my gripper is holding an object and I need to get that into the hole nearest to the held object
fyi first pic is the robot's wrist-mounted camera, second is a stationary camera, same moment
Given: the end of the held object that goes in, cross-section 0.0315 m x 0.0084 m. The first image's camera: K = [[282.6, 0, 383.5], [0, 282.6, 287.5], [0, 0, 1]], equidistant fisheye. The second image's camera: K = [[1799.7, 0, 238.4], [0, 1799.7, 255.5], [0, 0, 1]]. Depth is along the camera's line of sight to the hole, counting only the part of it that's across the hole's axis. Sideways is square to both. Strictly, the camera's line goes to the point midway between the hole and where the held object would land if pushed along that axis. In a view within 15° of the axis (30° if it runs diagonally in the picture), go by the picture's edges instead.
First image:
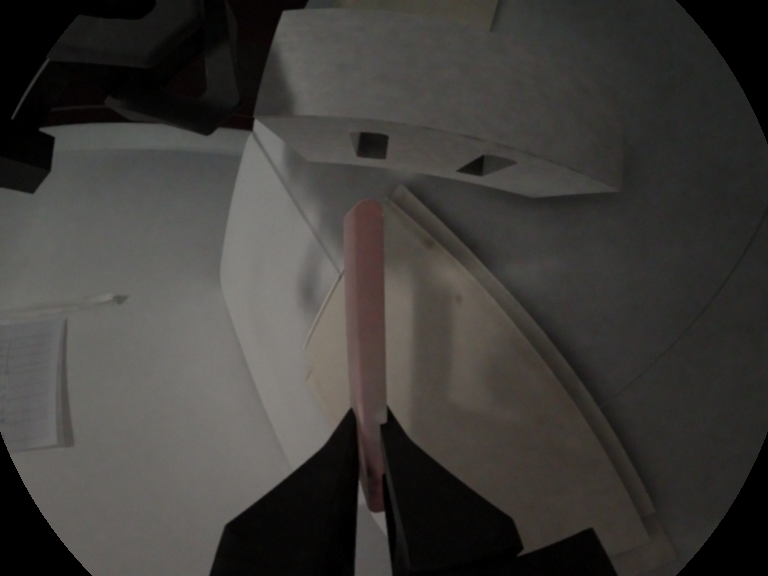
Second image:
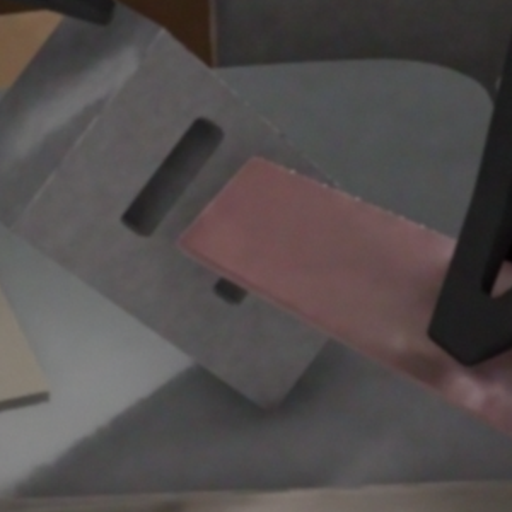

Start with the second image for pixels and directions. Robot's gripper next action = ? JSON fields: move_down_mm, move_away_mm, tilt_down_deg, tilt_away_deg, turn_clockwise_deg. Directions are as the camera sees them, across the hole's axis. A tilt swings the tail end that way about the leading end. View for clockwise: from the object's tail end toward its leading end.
{"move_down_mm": 0.6, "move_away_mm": 0.7, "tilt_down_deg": 7, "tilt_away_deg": -8, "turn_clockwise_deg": -13}

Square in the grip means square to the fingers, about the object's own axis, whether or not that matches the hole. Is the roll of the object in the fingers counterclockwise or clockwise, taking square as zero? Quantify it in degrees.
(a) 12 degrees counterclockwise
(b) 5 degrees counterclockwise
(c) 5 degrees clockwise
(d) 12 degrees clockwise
d

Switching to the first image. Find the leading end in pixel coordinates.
(360,205)

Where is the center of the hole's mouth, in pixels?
(370,147)

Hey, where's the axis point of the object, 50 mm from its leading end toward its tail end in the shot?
(363,353)

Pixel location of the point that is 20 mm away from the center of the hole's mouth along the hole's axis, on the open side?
(362,205)

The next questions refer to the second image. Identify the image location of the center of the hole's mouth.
(173,176)

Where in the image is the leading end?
(215,203)

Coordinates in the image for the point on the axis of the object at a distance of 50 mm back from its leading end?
(366,276)

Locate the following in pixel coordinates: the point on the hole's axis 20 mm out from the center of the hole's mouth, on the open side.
(216,206)

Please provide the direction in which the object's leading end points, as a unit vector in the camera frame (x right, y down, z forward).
[-0.69, -0.35, 0.63]

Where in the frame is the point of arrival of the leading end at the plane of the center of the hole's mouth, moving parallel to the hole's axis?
(172,173)

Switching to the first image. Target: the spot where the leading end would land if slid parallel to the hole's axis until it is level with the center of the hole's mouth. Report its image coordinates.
(367,147)
